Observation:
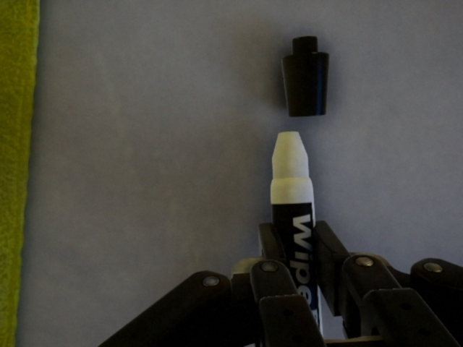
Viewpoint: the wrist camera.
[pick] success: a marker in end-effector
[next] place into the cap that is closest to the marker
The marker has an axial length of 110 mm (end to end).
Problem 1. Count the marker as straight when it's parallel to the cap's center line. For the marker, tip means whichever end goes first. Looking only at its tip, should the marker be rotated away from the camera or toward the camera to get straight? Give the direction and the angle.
Toward the camera, 12.1°
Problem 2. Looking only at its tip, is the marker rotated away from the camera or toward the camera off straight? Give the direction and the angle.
Away from the camera, 12.1°
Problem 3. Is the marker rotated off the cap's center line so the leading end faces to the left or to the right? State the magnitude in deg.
1.1° left
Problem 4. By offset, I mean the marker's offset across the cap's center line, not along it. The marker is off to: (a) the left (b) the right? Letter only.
a
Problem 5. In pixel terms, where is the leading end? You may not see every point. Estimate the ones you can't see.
(288, 132)
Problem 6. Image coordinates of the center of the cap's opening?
(307, 114)
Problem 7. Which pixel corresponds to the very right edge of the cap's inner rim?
(325, 113)
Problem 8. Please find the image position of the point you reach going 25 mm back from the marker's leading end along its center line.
(291, 194)
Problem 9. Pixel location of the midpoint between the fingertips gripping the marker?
(291, 242)
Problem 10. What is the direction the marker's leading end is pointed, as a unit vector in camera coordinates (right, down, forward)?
[-0.05, -1.00, 0.05]
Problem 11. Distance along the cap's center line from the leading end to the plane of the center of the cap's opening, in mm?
6.8 mm
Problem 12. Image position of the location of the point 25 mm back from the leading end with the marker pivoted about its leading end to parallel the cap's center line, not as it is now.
(290, 192)
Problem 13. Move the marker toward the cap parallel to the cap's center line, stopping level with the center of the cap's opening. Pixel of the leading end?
(287, 116)
